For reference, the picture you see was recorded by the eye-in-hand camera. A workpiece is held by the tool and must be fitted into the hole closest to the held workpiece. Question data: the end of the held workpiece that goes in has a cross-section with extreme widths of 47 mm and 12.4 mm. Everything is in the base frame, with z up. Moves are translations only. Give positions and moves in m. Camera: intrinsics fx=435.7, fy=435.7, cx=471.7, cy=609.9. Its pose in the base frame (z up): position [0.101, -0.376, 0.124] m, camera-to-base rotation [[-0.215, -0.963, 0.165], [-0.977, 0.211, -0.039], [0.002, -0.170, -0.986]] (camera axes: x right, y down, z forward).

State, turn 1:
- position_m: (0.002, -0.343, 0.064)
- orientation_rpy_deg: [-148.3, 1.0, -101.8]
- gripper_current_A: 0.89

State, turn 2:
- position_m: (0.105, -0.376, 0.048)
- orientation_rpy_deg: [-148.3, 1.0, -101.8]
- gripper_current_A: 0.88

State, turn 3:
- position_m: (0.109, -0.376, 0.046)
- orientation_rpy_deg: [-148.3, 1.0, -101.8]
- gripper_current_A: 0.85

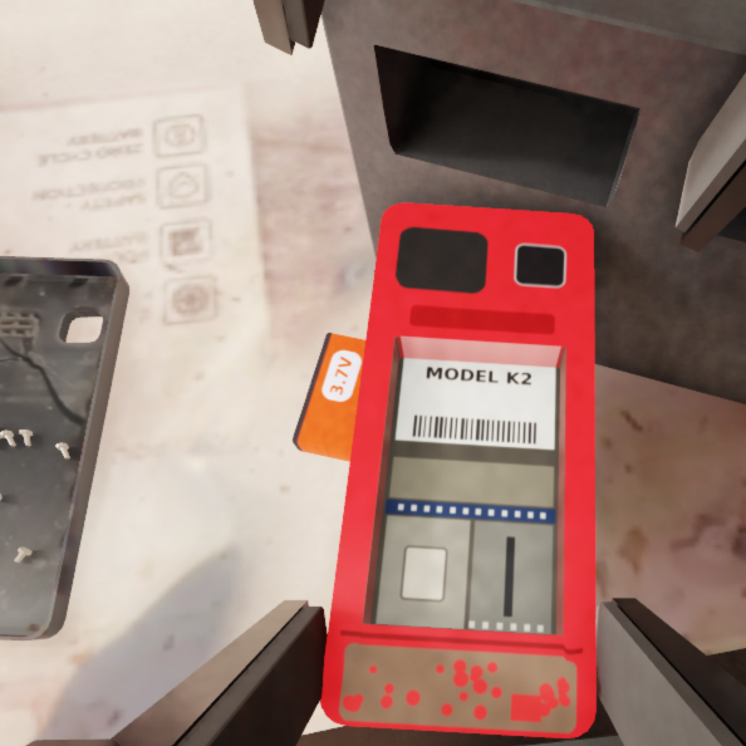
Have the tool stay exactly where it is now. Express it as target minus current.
(0.000, 0.000, 0.000)
